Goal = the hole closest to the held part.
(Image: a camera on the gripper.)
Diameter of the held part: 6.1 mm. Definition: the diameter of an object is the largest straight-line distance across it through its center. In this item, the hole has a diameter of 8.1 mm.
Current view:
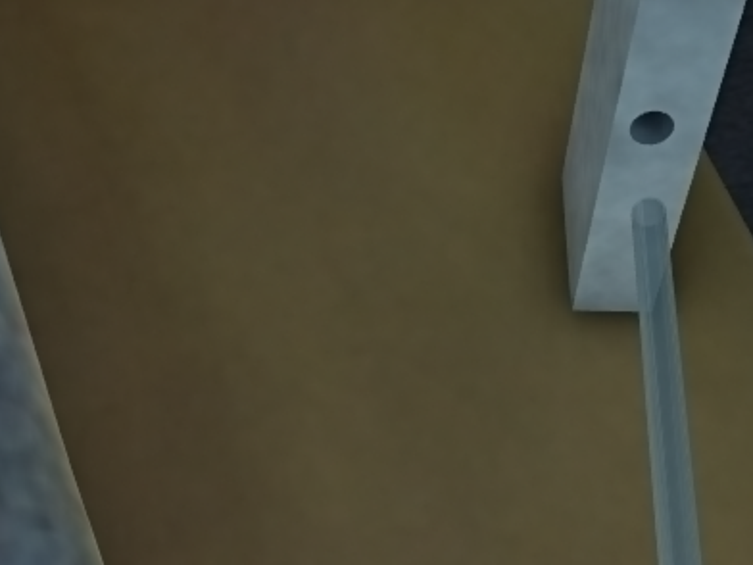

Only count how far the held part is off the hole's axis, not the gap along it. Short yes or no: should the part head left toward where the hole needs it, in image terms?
No

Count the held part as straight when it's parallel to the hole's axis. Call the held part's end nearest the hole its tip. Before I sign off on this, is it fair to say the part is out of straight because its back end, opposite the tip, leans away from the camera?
No

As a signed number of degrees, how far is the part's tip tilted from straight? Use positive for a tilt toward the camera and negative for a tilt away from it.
-13.3°

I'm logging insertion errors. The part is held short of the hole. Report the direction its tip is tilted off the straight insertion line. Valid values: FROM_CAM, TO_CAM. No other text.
FROM_CAM
